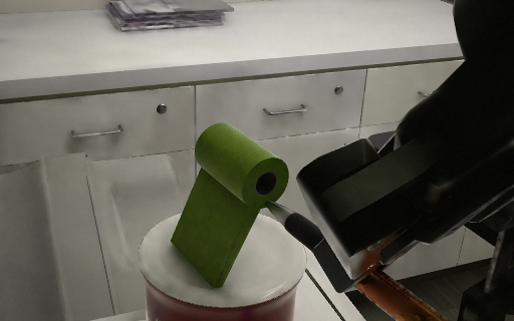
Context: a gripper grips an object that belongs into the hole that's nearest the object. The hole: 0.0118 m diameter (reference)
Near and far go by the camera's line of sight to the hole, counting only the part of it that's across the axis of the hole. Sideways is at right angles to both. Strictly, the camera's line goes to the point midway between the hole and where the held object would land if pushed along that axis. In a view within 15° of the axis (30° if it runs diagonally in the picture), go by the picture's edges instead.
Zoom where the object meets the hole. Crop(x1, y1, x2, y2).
crop(240, 150, 350, 260)
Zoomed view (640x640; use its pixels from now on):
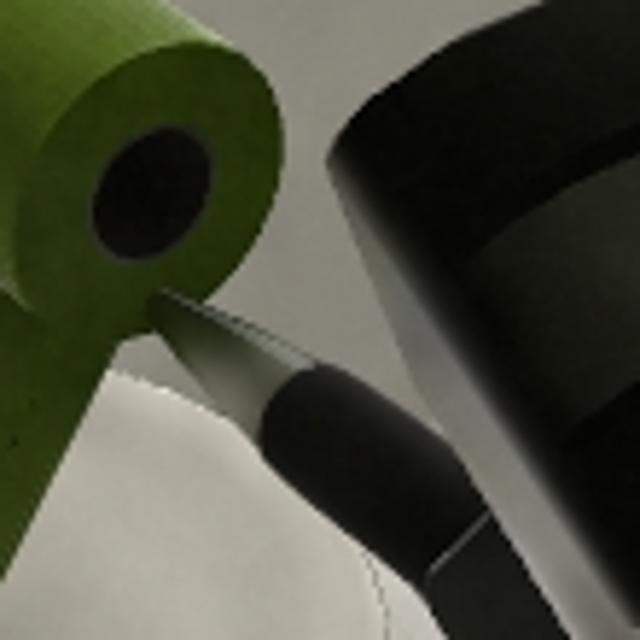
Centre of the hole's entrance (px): (152, 194)
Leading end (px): (158, 304)
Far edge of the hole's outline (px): (191, 225)
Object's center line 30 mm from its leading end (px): (391, 483)
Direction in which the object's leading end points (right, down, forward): [-0.60, -0.42, 0.69]
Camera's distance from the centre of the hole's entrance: 29.4 cm
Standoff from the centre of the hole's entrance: 1.7 mm
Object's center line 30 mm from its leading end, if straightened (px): (375, 477)
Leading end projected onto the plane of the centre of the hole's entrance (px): (147, 295)
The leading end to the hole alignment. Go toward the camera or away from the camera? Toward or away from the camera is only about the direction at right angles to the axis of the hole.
Toward
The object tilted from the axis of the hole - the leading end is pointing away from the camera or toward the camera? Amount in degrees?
Toward, 4 degrees
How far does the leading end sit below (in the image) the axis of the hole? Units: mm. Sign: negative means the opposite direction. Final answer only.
6.9
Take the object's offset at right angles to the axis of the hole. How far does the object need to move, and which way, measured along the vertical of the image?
6.9 mm toward the top
